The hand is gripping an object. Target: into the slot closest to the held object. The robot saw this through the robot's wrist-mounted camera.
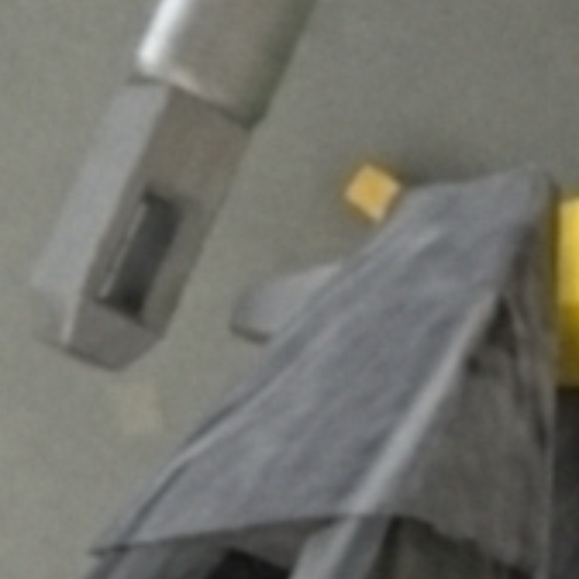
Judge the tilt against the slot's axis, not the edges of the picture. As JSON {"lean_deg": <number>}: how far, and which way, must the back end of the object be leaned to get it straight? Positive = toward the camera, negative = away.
{"lean_deg": 3}

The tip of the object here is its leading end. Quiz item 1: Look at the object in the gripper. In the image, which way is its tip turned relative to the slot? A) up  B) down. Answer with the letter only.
B

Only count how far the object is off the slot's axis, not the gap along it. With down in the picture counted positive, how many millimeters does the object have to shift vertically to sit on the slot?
-3.8 mm

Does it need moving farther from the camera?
No.

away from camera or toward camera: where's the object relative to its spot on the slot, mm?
away from camera, 8.0 mm
